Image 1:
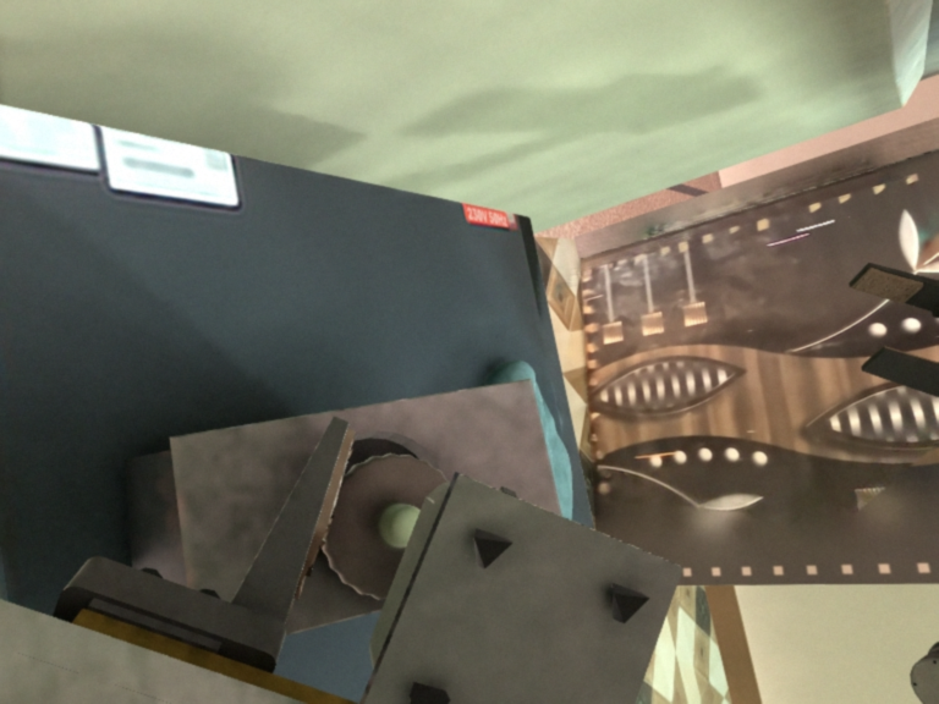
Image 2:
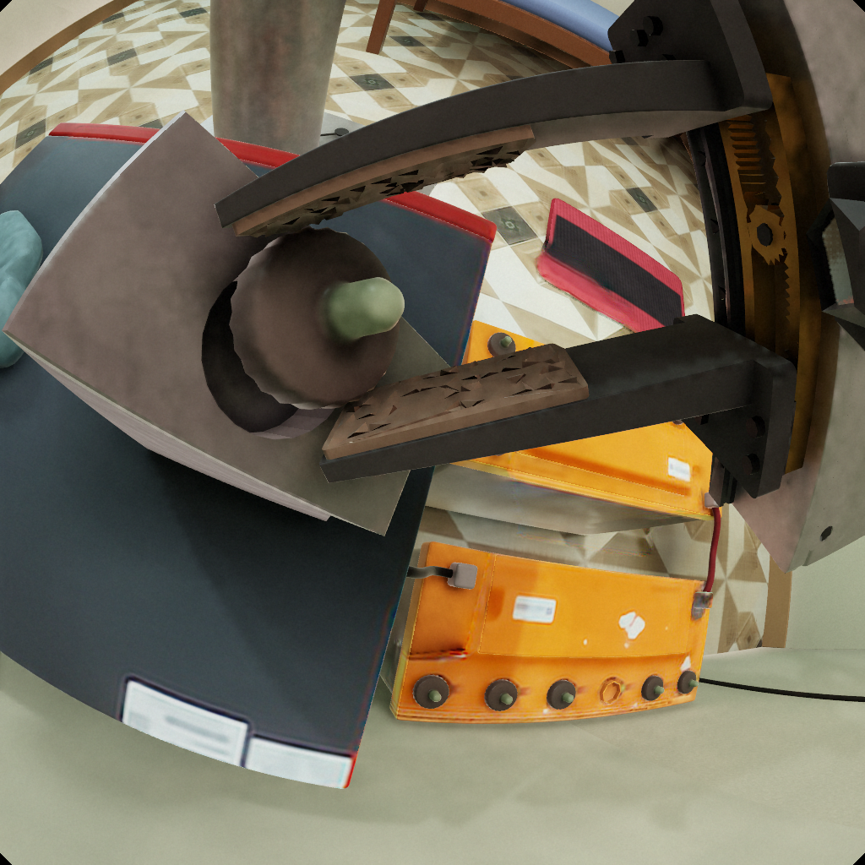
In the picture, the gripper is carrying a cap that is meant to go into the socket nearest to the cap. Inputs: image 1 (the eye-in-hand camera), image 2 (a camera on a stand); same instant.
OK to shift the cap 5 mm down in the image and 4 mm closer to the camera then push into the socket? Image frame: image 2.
Yes. It's already straight, so go ahead.
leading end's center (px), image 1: (389, 524)
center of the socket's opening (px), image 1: (380, 500)
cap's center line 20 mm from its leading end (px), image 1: (404, 525)
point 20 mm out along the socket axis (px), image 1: (393, 496)
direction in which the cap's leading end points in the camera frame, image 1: [-0.28, 0.23, 0.93]
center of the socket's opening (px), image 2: (284, 350)
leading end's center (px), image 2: (308, 321)
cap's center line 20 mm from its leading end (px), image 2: (373, 306)
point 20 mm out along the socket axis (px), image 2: (342, 343)
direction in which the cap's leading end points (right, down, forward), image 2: [-0.76, -0.07, 0.64]
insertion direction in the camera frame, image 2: [-0.76, -0.09, 0.64]
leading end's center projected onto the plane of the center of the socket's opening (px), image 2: (297, 323)
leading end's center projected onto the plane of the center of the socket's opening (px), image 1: (387, 524)
